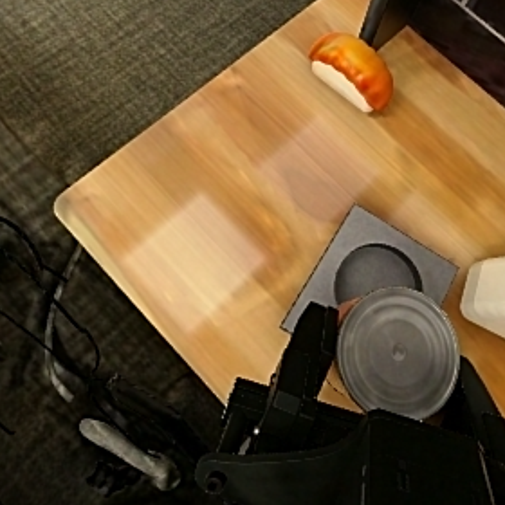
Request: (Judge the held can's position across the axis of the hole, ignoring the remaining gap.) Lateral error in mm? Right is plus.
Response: -12.3 mm
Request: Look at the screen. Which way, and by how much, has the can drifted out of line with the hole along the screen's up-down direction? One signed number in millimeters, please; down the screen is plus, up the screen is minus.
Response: +27.9 mm
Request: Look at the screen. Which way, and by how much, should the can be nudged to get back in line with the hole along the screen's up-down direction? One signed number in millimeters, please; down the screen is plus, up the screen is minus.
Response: -27.9 mm
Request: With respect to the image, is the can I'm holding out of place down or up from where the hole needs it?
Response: down
